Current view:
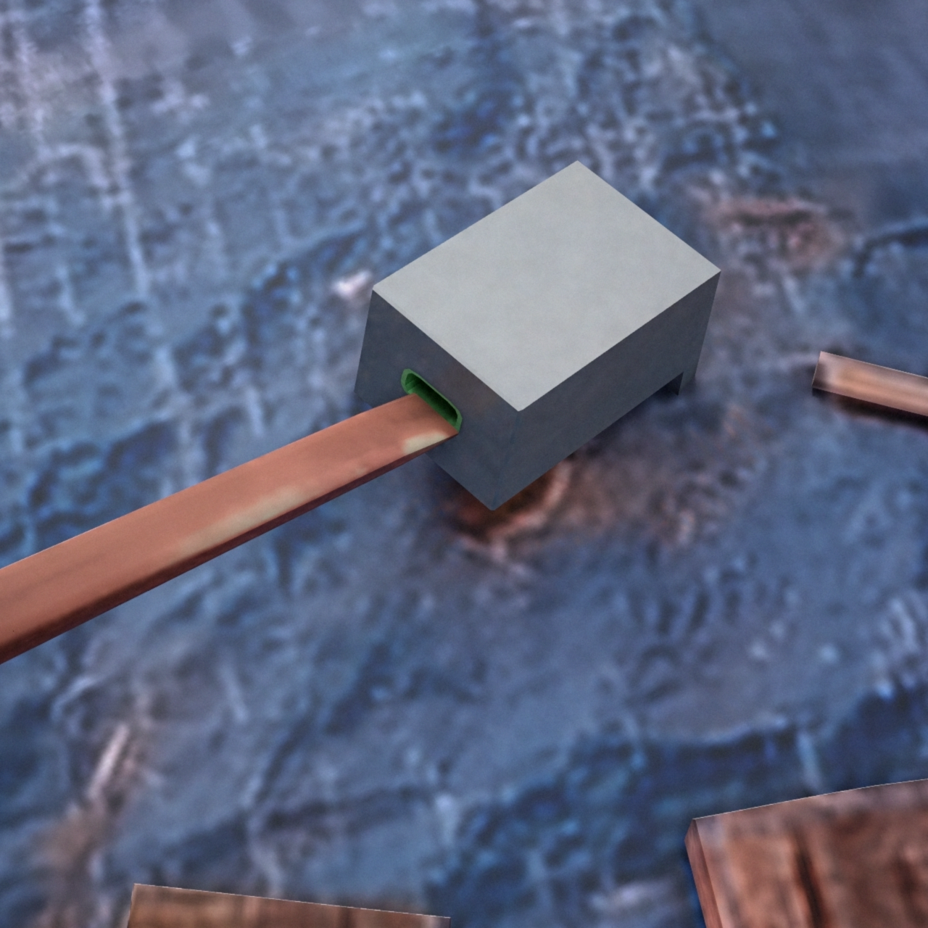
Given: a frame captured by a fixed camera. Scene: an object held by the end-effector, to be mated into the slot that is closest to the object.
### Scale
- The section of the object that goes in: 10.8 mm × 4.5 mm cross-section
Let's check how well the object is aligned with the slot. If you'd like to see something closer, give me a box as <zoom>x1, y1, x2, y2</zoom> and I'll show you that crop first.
<zoom>170, 310, 510, 650</zoom>
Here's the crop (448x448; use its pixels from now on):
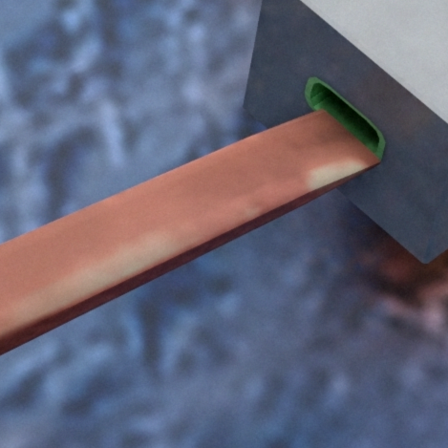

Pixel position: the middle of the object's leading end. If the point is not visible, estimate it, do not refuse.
(351, 136)

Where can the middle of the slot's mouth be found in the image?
(344, 118)

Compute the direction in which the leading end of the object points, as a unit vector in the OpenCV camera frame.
[0.63, -0.31, 0.71]

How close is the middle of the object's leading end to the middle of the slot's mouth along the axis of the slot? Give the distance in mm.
2.4 mm

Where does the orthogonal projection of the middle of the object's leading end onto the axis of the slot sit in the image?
(330, 127)

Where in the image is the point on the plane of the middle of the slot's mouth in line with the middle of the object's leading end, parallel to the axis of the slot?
(364, 127)

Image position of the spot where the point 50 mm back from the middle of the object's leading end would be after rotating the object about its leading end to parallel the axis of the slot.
(41, 346)

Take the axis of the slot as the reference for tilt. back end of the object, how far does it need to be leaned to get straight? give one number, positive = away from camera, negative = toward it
+13°

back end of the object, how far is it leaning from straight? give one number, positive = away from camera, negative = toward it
-13°

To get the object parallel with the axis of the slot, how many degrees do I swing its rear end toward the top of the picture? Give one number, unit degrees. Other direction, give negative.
-7

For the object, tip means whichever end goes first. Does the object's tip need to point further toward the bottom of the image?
No

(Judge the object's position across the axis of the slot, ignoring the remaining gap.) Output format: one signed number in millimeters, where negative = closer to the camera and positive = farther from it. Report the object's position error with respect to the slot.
-2.7

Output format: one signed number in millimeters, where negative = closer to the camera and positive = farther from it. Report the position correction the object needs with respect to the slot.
2.7

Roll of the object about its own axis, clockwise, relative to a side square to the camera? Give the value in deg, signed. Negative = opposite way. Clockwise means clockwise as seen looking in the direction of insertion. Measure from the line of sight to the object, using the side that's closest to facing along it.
-31

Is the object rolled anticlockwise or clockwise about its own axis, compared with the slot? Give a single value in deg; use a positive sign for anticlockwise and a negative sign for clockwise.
-2

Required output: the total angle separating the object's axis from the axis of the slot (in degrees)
14 degrees
